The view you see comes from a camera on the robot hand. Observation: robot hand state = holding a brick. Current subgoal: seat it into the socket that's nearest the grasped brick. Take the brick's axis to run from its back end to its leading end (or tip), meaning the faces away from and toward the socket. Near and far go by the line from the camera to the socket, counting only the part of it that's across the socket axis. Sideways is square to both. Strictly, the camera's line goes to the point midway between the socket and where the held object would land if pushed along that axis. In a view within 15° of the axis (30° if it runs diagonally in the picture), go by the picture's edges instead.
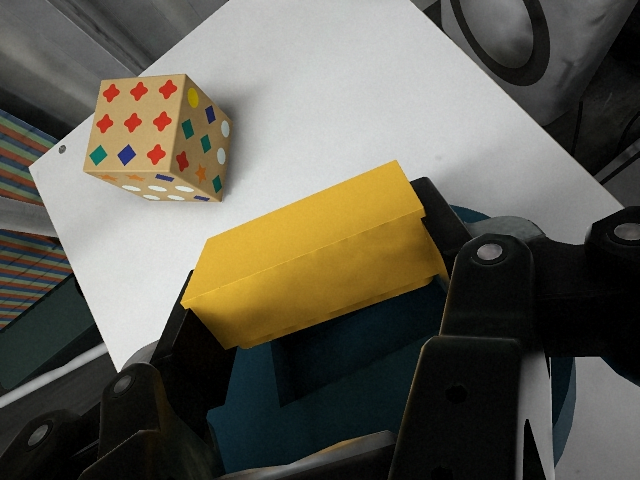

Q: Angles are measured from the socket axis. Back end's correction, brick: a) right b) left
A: b
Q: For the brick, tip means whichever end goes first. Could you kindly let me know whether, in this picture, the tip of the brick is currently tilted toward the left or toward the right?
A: The tip is tilted toward the left.
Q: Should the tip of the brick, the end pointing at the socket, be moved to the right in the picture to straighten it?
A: Yes
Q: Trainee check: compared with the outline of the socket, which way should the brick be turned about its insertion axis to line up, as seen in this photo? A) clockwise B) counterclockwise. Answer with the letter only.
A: B
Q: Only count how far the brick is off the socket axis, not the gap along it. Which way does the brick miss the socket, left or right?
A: left
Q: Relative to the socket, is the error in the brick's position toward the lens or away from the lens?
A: Toward the lens
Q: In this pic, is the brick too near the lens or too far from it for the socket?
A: Too near
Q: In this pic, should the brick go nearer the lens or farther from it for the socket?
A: Farther
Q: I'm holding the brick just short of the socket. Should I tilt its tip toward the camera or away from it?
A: Away from the camera.
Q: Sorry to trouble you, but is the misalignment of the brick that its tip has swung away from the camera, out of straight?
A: No
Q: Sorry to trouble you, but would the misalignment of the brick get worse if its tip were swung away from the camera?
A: No
